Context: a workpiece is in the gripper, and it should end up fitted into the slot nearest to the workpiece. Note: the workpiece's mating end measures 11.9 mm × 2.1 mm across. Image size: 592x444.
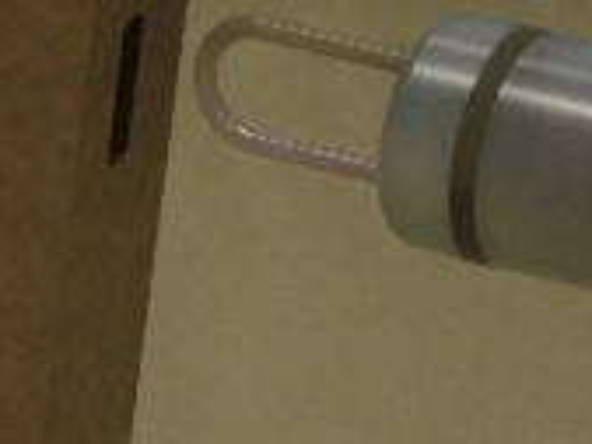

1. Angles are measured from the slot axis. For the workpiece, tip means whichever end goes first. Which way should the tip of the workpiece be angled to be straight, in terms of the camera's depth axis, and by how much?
Toward the camera, 4°
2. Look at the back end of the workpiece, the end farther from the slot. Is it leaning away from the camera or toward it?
Toward it
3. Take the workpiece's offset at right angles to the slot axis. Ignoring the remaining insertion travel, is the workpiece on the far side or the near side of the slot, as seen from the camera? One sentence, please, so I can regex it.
It is on the near side.
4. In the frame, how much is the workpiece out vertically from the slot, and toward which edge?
3.2 mm, toward the top edge
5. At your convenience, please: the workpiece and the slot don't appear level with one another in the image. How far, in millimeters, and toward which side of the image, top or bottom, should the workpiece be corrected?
Toward the bottom, 3.2 mm
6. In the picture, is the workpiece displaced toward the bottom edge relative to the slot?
No
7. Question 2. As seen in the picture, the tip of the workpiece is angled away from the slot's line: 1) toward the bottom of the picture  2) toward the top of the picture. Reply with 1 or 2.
1
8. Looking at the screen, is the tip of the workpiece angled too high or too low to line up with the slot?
Too low
